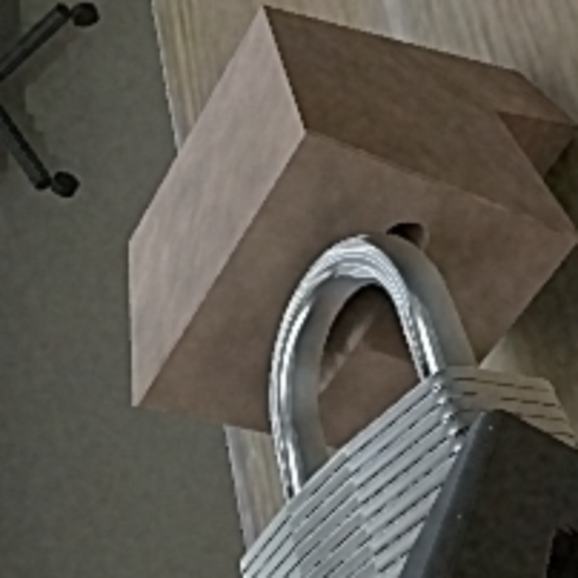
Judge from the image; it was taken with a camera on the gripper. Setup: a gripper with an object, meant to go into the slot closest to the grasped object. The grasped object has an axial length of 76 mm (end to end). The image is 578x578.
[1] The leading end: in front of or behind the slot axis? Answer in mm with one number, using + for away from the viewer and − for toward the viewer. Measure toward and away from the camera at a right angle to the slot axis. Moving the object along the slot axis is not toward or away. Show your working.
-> Leading end at (325, 262), slot at (353, 315)
Gap along the axis ≈ 2.1 mm
Pushed straight in, it lands at (323, 254)
Its miss has a component of 66.8 px toward the viewer
Scale that way ≈ 4.32 px/mm
Offset = 66.8 / 4.32 = 15.5 mm
So: -15.5
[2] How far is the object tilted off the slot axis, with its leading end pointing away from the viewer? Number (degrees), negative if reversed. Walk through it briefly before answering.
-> Leading end at (325, 262)
30 mm back along its center line: (372, 425)
If it were straight, that would be at (367, 400)
The difference has a component of 29.0 px away from the viewer
At about 4.7 px/mm, that's 29.0 / 4.7 = 6.2 mm
Its rear end leans asin(6.2 / 30) = 12° that way, so its leading end points toward the viewer
So: -12
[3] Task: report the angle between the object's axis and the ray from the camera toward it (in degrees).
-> 53 deg
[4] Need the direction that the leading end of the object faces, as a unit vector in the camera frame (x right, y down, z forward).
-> [-0.26, -0.68, 0.68]
